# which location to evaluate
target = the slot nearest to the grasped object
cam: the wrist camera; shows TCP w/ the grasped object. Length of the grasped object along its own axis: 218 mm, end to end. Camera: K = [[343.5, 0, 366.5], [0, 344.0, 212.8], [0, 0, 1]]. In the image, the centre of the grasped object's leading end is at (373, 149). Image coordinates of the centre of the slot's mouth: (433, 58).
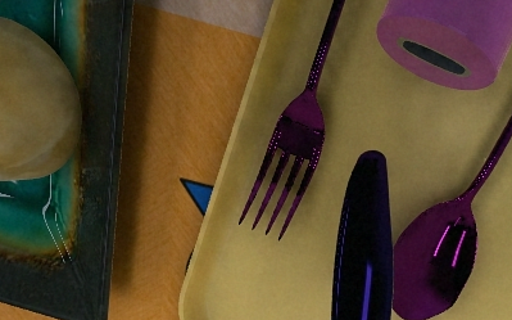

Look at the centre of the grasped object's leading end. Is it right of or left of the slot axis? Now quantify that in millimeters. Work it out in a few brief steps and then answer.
Leading end at (373, 149), slot at (433, 58)
Gap along the axis ≈ 31.1 mm
Pushed straight in, it lands at (418, 48)
Its miss has a component of 17.9 px left
Scale that way ≈ 3.51 px/mm
Offset = 17.9 / 3.51 = 5.1 mm
=> left, 5.1 mm
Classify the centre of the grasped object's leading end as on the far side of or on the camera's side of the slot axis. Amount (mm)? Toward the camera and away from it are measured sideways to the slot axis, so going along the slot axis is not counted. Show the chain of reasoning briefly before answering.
Leading end at (373, 149), slot at (433, 58)
Gap along the axis ≈ 31.1 mm
Pushed straight in, it lands at (418, 48)
Its miss has a component of 2.2 px towards the camera
Scale that way ≈ 1.54 px/mm
Offset = 2.2 / 1.54 = 1.4 mm
=> camera's side, 1.4 mm
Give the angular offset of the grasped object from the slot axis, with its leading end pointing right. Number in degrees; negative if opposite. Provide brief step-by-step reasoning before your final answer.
Leading end at (373, 149)
30 mm back along its center line: (365, 253)
If it were straight, that would be at (331, 244)
The difference has a component of 34.7 px right
At about 3.41 px/mm, that's 34.7 / 3.41 = 10.2 mm
Its back end leans asin(10.2 / 30) = 20° that way, so its leading end points left
=> -20
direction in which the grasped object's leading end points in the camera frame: [0.08, -1.00, -0.06]
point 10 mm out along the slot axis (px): (419, 90)
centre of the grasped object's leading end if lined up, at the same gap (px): (389, 157)
